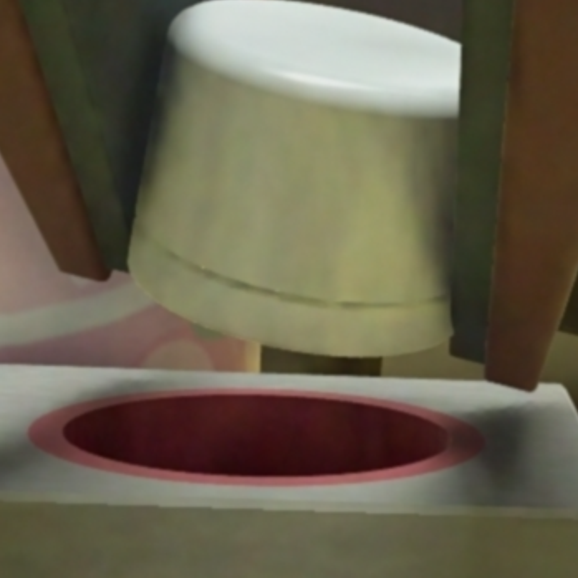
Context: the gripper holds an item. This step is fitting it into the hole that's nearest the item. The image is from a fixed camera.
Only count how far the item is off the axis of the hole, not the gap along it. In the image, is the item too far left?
No
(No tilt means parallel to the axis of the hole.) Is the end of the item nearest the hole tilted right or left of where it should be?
left
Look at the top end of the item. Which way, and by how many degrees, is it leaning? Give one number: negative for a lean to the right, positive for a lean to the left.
-8°
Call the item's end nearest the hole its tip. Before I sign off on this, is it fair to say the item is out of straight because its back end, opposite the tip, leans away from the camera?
No
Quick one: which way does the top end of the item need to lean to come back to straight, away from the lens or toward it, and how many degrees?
Away from the lens, 12°
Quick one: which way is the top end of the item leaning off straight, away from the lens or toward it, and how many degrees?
Toward the lens, 12°
